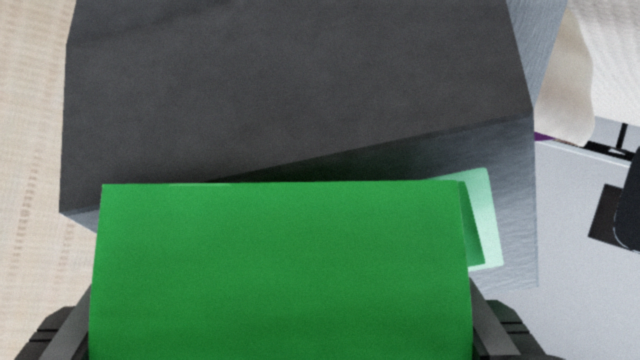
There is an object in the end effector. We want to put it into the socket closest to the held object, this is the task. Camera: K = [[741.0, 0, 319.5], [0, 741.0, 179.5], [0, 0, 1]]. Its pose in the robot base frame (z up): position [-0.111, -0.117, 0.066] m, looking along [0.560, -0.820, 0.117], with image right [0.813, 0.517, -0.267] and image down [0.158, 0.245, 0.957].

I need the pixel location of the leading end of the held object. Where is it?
(283, 248)
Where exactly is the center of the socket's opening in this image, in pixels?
(349, 252)
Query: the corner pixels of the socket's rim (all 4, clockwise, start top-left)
(175, 238), (464, 180), (486, 263), (270, 301)
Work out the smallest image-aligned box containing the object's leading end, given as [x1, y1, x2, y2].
[98, 179, 458, 296]
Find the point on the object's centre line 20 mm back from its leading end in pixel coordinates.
(283, 341)
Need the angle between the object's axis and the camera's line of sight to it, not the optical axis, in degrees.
68°
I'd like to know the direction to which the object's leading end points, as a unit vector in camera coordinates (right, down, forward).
[-0.03, -0.89, 0.45]
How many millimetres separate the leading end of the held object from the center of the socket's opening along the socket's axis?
7 mm
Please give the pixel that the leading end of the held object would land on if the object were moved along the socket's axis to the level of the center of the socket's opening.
(280, 217)
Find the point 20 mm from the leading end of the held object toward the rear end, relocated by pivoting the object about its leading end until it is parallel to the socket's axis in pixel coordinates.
(291, 341)
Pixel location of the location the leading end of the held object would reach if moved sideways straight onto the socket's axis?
(352, 279)
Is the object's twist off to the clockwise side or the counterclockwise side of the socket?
clockwise
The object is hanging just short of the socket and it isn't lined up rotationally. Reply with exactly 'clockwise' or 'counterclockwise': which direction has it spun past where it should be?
clockwise
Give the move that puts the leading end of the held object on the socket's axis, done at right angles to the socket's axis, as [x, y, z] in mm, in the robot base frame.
[29.6, -11.2, 8.6]
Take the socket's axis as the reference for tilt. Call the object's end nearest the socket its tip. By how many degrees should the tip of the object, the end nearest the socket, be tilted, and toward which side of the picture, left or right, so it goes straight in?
4° to the left
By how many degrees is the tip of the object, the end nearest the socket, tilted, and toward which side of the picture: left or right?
4° to the right
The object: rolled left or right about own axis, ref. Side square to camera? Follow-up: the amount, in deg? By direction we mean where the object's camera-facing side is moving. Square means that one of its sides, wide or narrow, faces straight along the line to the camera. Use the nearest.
left, 1°
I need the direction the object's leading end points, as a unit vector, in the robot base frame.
[0.09, -0.60, -0.79]
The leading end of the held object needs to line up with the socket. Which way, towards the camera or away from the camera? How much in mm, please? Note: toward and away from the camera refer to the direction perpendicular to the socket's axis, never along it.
away, 29 mm
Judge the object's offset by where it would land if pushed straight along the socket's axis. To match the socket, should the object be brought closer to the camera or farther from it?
Farther
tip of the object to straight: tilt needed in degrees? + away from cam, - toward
-3°
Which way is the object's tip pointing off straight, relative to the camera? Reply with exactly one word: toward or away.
away
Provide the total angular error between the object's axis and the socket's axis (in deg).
5°
